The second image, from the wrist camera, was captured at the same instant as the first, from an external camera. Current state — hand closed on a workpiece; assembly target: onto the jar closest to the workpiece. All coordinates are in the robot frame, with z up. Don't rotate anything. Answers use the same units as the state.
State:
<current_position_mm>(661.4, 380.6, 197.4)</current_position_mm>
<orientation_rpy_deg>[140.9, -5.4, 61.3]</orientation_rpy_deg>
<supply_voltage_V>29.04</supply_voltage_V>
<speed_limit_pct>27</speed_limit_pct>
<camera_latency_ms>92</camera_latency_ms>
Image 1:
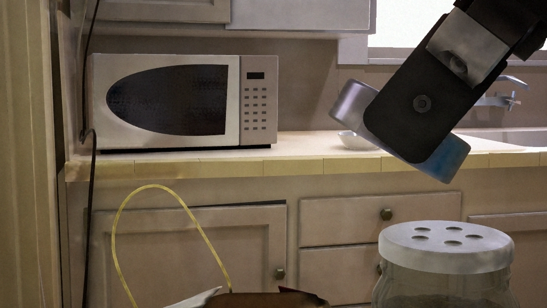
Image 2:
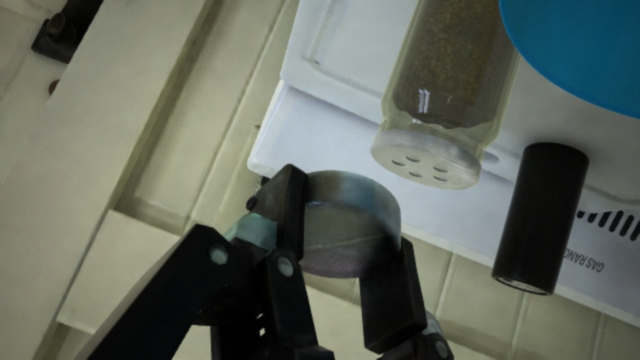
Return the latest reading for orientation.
[140.9, -5.4, 61.3]

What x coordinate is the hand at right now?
661.4 mm

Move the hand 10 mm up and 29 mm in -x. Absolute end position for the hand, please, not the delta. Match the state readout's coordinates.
(632.4, 380.6, 207.4)

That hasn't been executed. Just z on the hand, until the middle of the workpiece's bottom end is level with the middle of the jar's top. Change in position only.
(0.0, 0.0, -23.5)
